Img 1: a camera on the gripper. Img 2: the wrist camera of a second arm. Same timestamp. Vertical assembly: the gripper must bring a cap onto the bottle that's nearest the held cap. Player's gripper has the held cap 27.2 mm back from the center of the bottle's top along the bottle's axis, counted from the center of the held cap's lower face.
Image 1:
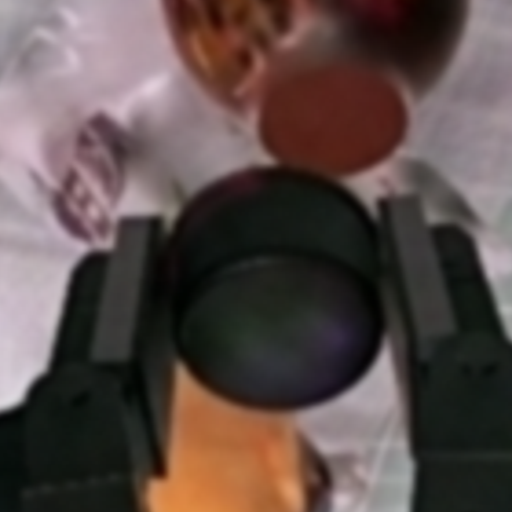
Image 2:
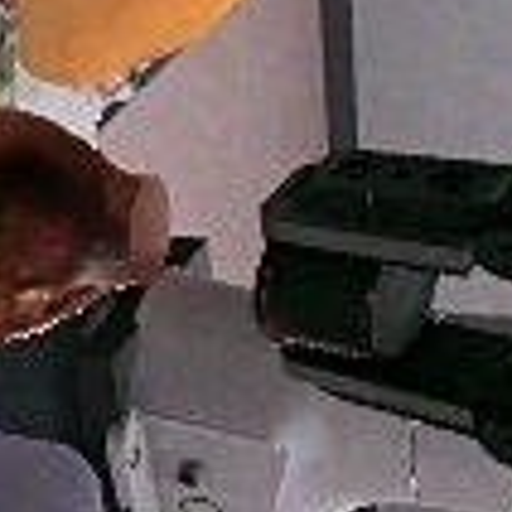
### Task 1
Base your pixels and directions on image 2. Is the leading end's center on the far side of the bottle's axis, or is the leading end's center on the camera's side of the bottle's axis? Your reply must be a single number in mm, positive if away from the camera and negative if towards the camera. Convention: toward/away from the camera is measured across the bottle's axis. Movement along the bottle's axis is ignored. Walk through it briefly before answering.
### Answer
Image 2: leading end at (295, 271), bottle at (150, 230)
Image 1: leading end at (273, 255), bottle at (333, 125)
Let g be the gap along the axis, d the offset away from image 2's camera, and s the offset downward in image 2
s ≈ 8.0 mm
In image 2 it looks 28.4 mm out along the axis: 0.95 g + 0.32 d = 28.4
In image 1 it looks -11.6 mm across the axis (right is positive): -0.66 d - 0.75 s = -11.6
Solving: g = 27.0 mm, d = 8.5 mm
Answer: 8.5

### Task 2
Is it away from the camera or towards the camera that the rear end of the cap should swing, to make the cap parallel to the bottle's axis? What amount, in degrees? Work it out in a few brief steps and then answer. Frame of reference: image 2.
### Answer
If it were straight, the cap would be seen about 77° from end-on
It's seen about 66° from end-on
Its rear end leans 77 - 66 = 11° towards the camera, so its leading end points away from the camera
Answer: away, 11°

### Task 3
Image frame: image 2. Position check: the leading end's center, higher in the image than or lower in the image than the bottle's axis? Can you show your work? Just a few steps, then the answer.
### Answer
Leading end at (295, 271), bottle at (150, 230)
Gap along the axis ≈ 27.2 mm
Pushed straight on, it lands at (160, 264)
Its miss has a component of 33.4 px down in the image
Scale that way ≈ 4.18 px/mm
Offset = 33.4 / 4.18 = 8.0 mm
Answer: lower

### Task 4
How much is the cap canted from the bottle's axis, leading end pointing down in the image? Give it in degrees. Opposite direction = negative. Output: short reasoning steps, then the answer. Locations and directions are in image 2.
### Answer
Leading end at (295, 271)
20 mm back along its center line: (400, 290)
If it were straight, that would be at (409, 278)
The difference has a component of 12.9 px down in the image
At about 4.78 px/mm, that's 12.9 / 4.78 = 2.7 mm
Its rear end leans asin(2.7 / 20) = 8° that way, so its leading end points up in the image
Answer: -8

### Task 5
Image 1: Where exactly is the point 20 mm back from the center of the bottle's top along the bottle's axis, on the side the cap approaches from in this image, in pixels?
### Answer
(343, 209)

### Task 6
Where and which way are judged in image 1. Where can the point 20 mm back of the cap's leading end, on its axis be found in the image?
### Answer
(279, 336)

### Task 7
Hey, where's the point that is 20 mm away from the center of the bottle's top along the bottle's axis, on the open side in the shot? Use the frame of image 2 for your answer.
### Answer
(249, 234)

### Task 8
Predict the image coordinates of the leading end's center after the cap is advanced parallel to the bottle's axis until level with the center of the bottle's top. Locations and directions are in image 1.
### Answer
(267, 137)

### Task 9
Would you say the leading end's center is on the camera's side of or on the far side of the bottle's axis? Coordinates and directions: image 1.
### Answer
far side
